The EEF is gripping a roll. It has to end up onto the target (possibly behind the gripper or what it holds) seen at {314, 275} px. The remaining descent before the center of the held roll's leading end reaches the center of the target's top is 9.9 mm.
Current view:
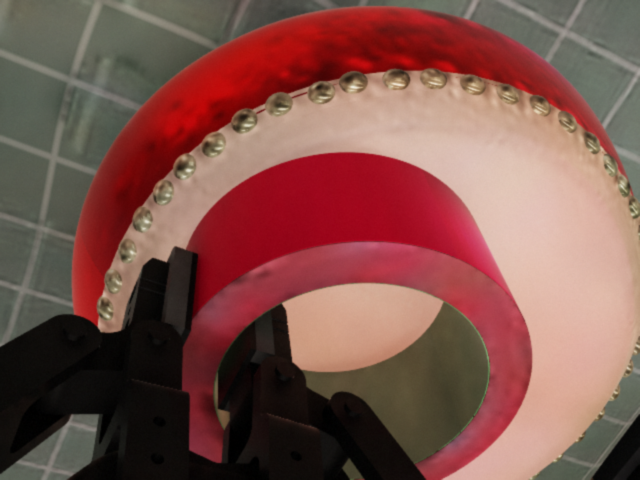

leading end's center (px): [336, 289]
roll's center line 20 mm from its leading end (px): [342, 329]
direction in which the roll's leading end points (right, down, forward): [-0.08, -0.57, 0.81]
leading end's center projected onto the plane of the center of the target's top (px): [332, 274]

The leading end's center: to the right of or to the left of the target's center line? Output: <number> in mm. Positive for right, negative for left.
6

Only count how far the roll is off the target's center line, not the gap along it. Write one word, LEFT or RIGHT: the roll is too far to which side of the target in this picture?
RIGHT

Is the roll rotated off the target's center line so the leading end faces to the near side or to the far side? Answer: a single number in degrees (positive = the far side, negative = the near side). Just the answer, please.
-7

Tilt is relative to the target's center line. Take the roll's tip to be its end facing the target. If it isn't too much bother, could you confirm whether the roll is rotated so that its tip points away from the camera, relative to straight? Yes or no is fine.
No

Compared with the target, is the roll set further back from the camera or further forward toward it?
Further back
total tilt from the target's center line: 8°
